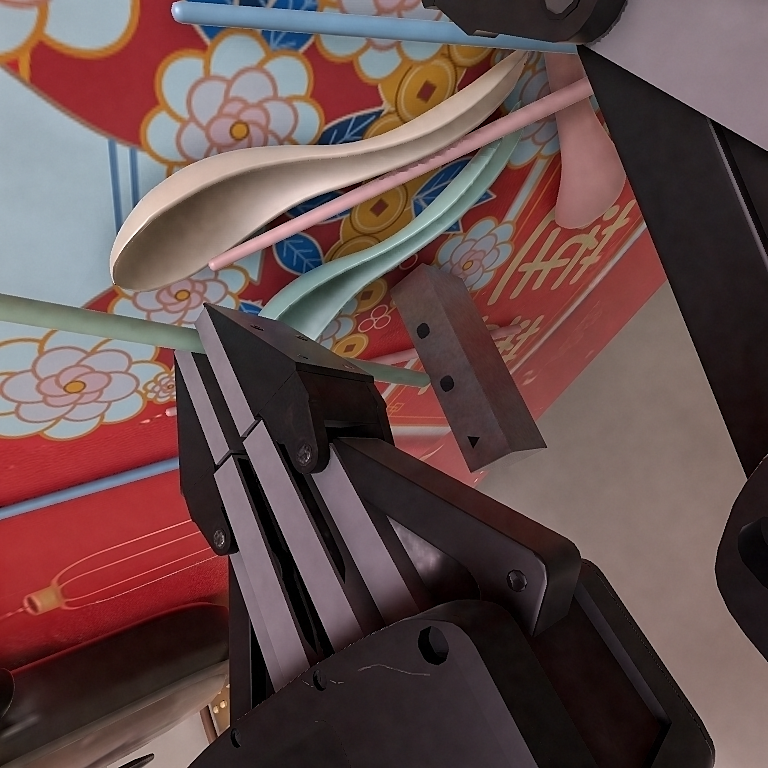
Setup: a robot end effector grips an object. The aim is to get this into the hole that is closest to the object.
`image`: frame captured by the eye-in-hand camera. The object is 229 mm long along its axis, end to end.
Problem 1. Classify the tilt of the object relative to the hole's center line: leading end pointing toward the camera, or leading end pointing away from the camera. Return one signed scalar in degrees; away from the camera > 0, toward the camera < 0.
1

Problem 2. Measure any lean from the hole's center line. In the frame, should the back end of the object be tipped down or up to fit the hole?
down

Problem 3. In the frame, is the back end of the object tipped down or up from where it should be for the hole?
up

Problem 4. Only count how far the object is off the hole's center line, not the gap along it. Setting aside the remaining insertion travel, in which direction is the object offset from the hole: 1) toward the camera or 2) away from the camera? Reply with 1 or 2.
2

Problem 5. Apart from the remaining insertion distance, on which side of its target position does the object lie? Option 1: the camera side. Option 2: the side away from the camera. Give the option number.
2
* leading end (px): (425, 380)
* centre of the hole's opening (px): (447, 383)
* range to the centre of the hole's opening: 23.0 cm
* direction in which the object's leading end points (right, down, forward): [0.61, 0.09, 0.79]
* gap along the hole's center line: 12 mm
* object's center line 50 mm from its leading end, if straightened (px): (343, 373)
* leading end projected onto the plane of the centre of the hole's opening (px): (442, 381)
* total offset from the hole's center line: 3 mm
